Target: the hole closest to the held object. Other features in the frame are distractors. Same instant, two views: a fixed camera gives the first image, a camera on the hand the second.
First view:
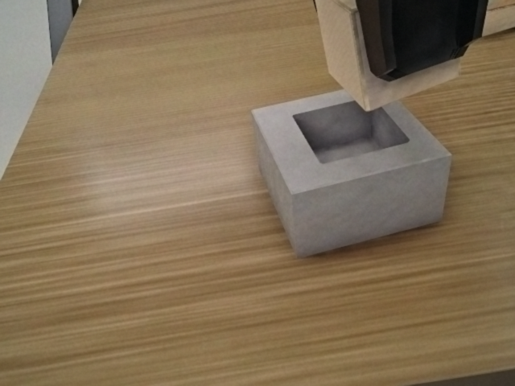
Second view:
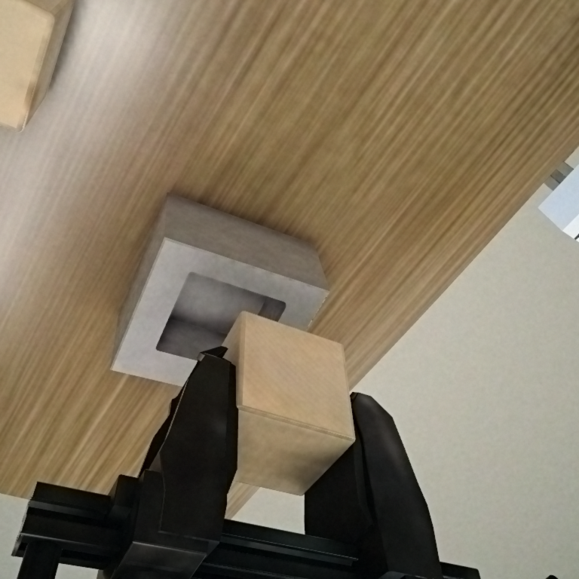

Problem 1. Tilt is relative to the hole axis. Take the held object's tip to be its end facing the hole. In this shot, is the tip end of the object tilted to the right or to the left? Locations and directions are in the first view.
It's tilted to the right.

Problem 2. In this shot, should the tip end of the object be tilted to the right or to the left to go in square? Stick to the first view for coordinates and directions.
It should be tilted to the left.

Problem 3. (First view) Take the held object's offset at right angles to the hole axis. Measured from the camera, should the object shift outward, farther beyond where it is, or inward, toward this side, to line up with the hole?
Outward

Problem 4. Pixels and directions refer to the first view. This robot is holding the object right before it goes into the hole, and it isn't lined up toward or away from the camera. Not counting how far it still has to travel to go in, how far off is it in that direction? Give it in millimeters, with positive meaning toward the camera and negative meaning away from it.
+5.2 mm

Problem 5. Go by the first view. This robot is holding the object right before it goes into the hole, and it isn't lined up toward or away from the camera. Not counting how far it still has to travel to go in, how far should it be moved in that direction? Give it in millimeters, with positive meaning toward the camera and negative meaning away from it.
-5.2 mm

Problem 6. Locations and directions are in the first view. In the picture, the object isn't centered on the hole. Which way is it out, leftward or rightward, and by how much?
Rightward, 13.0 mm

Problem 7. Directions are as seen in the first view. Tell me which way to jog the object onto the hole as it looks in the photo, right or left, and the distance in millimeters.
Left, 13.0 millimeters

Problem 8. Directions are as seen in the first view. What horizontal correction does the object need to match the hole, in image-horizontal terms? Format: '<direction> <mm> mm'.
left 13.0 mm
